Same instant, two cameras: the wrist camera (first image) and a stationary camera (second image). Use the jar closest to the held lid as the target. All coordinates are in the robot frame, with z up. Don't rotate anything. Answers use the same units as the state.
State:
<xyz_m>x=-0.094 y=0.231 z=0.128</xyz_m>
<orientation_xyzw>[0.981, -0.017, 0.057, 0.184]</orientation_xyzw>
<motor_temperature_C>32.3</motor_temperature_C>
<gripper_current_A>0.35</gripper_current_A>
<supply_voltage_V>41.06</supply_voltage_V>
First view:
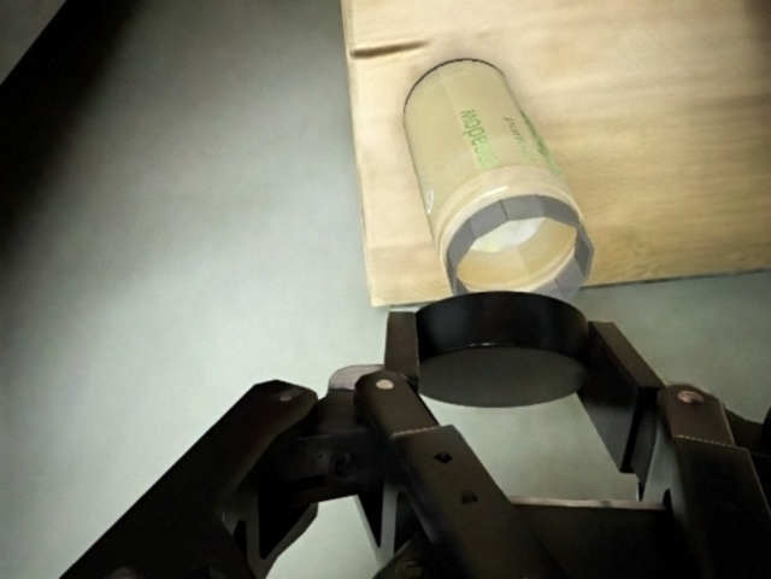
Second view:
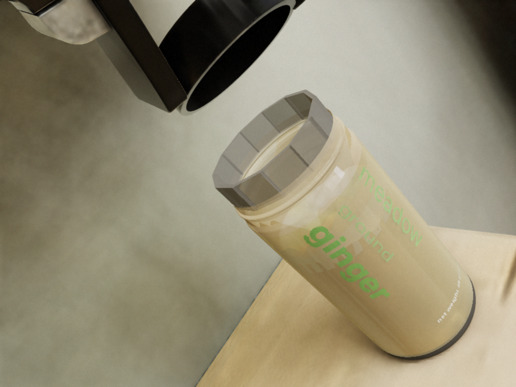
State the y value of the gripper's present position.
0.231

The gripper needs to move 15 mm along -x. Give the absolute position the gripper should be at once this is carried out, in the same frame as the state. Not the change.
x=-0.109 y=0.231 z=0.128

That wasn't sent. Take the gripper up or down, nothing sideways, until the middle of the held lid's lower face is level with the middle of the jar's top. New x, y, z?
x=-0.094 y=0.231 z=0.107
